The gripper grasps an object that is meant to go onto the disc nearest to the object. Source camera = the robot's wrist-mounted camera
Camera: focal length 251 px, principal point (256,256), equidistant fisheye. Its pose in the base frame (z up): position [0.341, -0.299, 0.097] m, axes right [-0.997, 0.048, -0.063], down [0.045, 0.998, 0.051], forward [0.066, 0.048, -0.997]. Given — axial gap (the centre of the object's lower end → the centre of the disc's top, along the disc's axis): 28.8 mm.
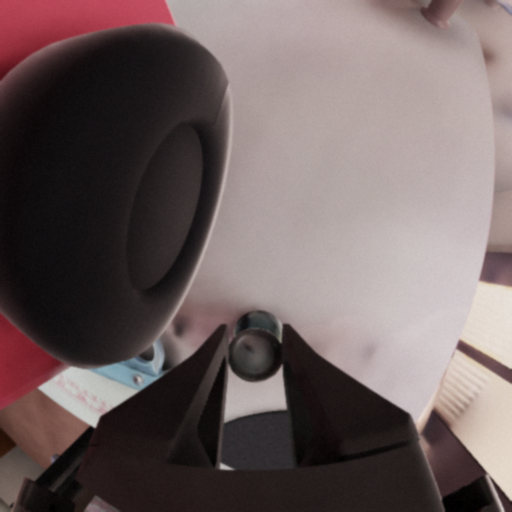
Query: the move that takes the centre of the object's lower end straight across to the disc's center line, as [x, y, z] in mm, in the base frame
[0.1, 0.4, 0.0]
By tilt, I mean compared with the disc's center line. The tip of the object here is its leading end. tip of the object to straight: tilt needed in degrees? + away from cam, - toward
-38°
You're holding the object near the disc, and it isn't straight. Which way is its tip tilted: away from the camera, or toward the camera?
away
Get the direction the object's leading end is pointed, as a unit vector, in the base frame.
[0.07, 0.62, -0.78]
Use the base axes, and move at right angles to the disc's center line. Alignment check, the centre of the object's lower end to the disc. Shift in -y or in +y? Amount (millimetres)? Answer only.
0 mm
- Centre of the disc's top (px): (258,335)
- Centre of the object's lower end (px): (255,355)
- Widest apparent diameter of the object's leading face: 56 px
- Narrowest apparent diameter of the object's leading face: 52 px
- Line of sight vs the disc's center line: 21°
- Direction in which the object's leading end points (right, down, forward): [0.01, 0.58, 0.82]
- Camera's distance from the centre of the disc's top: 15.0 cm
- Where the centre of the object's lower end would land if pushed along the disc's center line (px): (258,334)
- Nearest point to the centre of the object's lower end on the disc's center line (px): (255,356)
